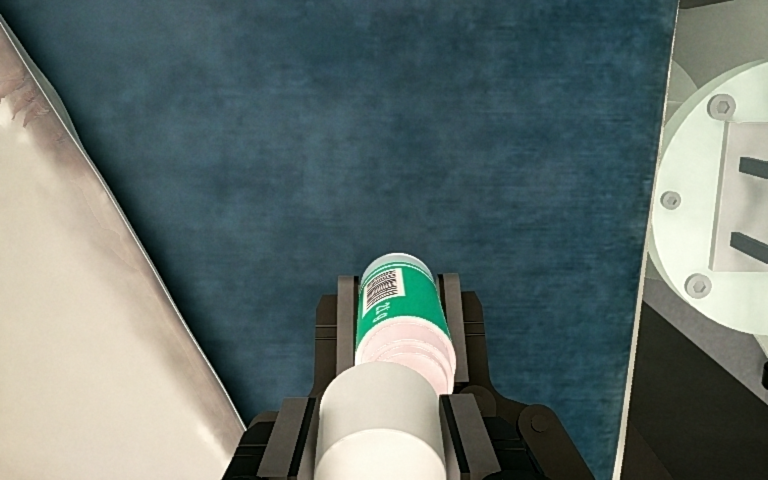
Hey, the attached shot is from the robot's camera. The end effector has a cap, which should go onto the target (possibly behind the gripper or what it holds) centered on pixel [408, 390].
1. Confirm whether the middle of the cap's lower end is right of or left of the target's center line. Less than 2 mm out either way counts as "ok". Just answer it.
Left
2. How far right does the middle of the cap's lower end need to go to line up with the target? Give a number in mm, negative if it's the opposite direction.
7
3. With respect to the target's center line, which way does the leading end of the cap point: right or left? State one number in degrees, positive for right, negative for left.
1
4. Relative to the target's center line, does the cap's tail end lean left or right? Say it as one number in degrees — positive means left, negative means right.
1
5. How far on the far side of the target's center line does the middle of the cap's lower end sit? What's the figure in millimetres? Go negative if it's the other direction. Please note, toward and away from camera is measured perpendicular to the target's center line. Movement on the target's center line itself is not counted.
-1
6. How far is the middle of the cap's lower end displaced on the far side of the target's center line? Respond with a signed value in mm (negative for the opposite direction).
-1
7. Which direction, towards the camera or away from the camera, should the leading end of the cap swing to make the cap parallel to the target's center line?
Away
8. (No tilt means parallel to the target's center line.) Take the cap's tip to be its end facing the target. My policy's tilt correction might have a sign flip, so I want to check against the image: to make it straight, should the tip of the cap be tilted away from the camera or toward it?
The tip should be tilted away from the camera.
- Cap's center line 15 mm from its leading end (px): (380, 456)
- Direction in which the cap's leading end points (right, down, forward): [-0.01, -0.37, 0.93]
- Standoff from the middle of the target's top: 13 mm
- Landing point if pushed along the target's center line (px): (379, 388)
